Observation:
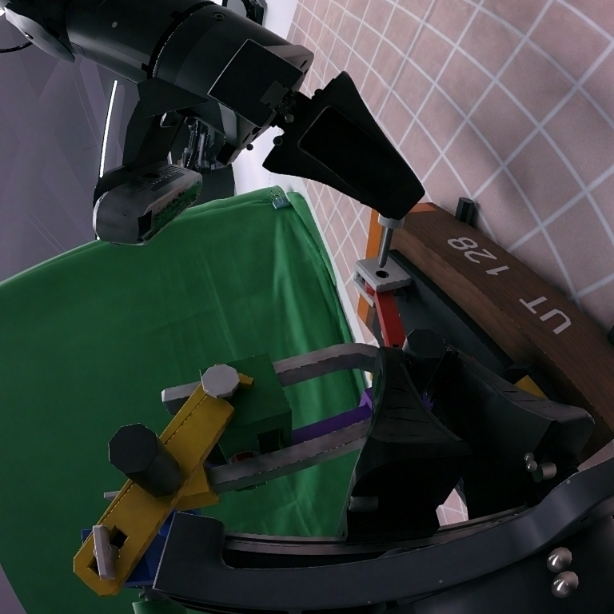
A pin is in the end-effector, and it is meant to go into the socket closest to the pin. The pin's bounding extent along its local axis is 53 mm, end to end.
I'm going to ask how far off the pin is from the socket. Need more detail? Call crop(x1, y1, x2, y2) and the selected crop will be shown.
crop(340, 210, 440, 310)
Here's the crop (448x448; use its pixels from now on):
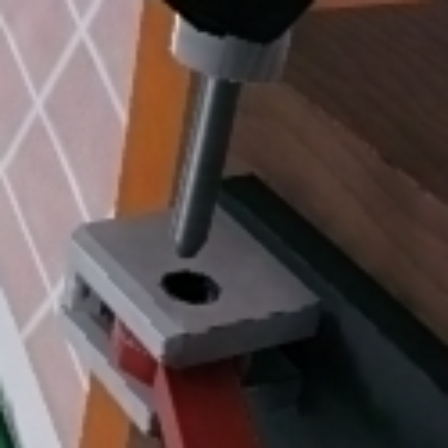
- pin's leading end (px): [184, 255]
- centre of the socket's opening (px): [190, 287]
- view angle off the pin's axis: 67°
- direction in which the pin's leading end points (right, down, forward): [-0.10, 0.84, 0.54]
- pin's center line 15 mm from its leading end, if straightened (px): [202, 154]
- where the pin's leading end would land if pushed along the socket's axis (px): [177, 292]

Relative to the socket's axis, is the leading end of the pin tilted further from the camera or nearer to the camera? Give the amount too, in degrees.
8° nearer

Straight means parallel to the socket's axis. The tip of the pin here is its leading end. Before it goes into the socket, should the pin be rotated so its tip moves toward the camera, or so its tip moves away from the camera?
It should be rotated so its tip moves away from the camera.

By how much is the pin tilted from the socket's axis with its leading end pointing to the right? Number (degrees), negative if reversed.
-2

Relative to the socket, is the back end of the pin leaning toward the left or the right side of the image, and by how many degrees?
Toward the right side, 2 degrees

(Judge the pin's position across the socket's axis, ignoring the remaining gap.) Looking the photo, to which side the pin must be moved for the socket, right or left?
Right

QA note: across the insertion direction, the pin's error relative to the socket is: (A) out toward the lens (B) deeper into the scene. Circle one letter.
A

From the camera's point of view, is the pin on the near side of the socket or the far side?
The near side.
